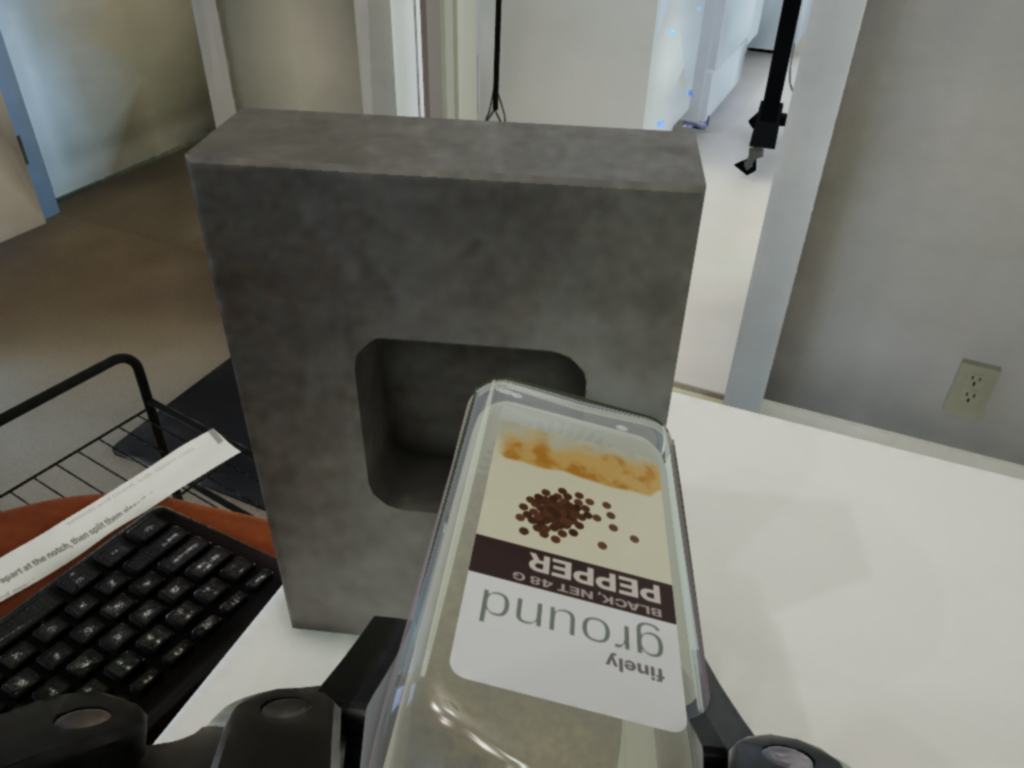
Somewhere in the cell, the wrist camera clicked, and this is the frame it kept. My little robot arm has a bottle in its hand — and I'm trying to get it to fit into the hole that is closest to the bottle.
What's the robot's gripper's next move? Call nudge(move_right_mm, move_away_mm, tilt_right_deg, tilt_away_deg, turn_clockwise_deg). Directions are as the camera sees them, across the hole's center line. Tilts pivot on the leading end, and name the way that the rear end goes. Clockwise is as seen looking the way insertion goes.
nudge(-18.7, -4.2, 0, 7, -13)
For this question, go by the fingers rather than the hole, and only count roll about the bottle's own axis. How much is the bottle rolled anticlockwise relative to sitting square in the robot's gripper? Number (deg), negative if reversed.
-12
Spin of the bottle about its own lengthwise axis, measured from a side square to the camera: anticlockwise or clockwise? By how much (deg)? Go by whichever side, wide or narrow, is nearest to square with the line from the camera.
Clockwise, 12°
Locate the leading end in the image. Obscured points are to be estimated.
(552, 475)
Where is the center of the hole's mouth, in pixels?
(470, 437)
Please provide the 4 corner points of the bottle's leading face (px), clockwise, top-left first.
(480, 365), (681, 420), (616, 571), (437, 524)
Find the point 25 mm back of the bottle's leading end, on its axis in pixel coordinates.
(545, 552)
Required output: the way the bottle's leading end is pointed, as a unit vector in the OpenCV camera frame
[0.10, -0.48, 0.87]
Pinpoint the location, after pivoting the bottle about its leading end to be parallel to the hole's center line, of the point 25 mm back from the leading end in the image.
(543, 564)
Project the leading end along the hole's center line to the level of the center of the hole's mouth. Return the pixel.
(553, 467)
